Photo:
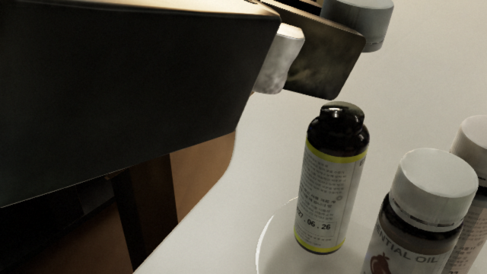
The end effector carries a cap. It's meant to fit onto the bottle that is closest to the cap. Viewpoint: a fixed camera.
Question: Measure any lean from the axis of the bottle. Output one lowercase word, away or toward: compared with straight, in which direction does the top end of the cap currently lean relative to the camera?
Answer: away
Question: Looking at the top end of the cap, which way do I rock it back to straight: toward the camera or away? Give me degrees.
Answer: Toward the camera, 4°
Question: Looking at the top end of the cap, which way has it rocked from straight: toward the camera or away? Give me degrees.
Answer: Away from the camera, 4°
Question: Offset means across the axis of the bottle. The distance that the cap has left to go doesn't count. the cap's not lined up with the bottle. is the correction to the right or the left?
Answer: to the right
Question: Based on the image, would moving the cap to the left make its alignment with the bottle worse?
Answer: Yes
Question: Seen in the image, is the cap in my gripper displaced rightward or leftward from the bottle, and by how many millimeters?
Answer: Leftward, 2 mm
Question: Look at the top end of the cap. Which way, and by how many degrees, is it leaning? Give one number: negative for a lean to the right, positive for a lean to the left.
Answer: -5°
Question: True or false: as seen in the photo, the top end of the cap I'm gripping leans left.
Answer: False
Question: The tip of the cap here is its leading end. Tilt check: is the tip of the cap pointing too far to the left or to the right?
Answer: left
